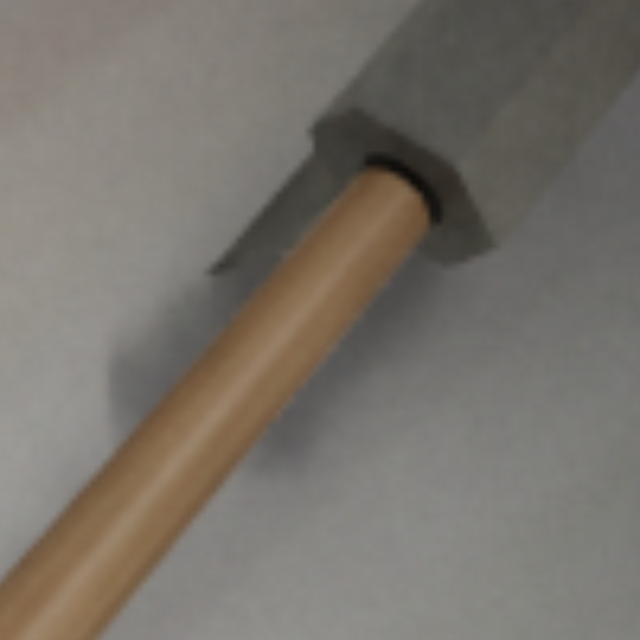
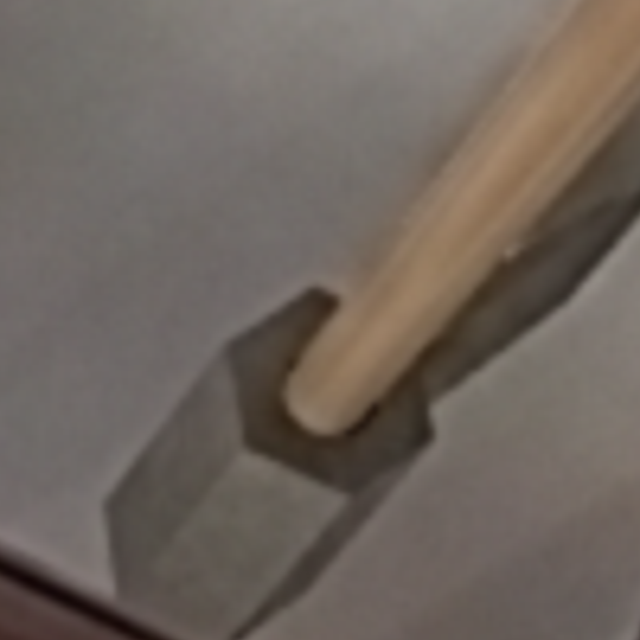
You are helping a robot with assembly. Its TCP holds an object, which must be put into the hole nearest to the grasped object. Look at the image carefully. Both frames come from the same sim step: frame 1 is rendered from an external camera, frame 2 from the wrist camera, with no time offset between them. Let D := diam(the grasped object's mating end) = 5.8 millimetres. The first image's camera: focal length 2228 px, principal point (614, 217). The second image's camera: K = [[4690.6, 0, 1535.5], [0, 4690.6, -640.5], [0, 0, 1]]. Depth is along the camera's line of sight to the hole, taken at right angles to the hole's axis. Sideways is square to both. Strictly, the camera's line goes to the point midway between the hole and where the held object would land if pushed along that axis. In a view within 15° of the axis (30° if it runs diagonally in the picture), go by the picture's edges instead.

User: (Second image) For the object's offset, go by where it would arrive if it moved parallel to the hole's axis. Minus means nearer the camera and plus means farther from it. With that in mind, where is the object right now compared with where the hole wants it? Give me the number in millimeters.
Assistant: -2 mm
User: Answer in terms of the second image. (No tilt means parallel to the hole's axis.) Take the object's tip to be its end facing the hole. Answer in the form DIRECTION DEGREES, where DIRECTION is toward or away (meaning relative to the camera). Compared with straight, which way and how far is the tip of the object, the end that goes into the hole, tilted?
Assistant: away 4
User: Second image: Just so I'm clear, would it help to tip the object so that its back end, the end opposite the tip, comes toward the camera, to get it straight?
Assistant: No
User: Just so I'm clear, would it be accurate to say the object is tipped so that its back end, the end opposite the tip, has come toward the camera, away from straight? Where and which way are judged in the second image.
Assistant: Yes
